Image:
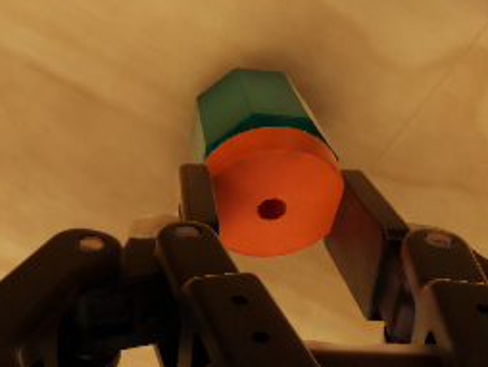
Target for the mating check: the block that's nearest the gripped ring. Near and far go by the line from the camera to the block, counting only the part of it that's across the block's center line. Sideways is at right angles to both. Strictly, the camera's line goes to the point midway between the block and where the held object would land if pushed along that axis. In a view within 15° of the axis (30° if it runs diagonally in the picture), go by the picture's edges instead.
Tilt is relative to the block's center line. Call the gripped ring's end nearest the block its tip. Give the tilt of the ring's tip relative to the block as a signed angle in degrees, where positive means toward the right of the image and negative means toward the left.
+5.0°
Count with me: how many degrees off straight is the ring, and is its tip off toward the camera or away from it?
10.5 degrees, toward the camera.
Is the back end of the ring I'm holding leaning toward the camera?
No.
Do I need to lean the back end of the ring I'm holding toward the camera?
Yes.
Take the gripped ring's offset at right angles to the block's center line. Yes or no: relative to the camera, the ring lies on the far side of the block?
No
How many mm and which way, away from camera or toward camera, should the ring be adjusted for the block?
4.7 mm away from the camera.
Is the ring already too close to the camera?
Yes
